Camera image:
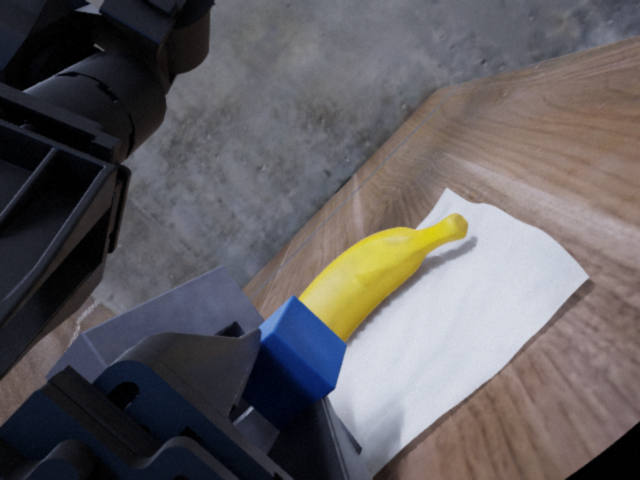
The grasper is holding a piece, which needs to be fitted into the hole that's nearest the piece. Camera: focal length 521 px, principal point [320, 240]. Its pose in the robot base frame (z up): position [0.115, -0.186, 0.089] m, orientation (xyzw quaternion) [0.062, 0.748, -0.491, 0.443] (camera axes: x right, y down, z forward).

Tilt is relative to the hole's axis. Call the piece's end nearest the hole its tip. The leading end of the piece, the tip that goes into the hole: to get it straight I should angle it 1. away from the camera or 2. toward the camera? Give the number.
1

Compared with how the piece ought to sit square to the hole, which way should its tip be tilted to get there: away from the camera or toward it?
Away from the camera

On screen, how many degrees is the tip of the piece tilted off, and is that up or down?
3°, down

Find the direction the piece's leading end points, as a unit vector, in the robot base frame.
[0.96, 0.27, 0.00]

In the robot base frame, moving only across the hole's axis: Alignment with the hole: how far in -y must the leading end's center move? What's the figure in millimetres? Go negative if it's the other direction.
1.2

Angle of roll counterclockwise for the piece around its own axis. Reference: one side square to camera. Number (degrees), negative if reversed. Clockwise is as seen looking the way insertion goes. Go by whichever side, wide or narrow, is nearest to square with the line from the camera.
14

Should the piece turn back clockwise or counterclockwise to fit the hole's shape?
clockwise

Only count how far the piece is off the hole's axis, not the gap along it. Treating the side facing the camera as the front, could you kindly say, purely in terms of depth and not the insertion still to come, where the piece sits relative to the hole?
Behind it

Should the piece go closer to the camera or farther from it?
Closer

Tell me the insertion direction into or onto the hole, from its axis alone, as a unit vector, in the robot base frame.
[1.00, 0.08, 0.00]

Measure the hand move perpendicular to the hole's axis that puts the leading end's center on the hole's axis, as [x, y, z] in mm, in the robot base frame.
[0.1, -1.2, 9.1]

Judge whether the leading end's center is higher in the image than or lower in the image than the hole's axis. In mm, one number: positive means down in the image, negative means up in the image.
9.1

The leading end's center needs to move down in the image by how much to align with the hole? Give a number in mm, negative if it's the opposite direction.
-9.1

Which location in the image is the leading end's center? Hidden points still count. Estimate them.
[262, 382]

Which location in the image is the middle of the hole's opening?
[235, 369]

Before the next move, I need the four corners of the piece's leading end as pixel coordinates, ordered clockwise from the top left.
[246, 337], [299, 385], [280, 433], [220, 379]

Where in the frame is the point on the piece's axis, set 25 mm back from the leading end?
[312, 339]

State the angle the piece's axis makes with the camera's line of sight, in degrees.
54°

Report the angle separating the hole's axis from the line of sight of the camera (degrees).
41°

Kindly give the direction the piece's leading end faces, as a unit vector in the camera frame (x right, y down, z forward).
[-0.67, 0.65, 0.37]

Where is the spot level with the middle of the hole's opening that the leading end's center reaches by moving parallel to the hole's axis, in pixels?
[253, 389]
